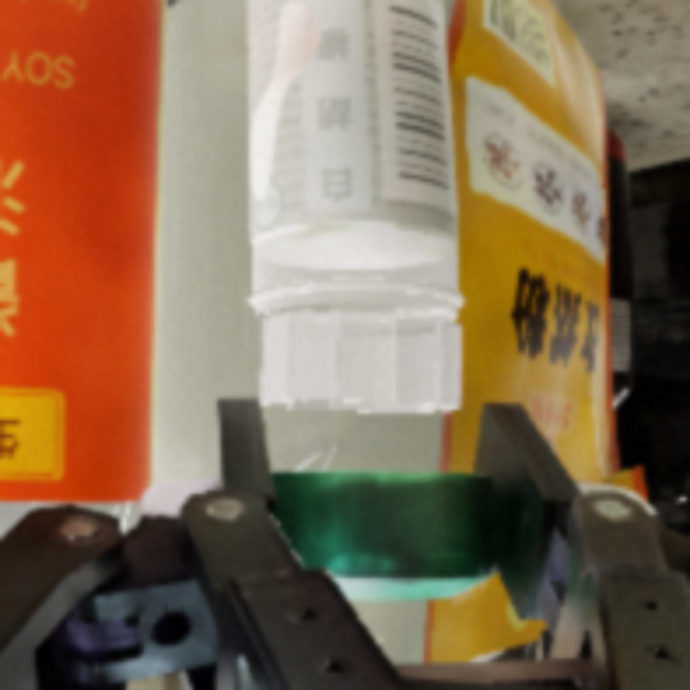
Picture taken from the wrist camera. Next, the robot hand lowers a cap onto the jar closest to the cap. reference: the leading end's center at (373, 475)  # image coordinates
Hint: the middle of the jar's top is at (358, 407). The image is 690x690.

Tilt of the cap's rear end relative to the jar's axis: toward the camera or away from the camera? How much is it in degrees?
3° toward
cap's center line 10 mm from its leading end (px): (371, 535)
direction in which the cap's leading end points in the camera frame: [0.03, -0.99, 0.14]
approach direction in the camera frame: [0.03, -1.00, 0.09]
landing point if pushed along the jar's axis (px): (374, 404)
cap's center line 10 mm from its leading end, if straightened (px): (371, 535)
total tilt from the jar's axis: 3°
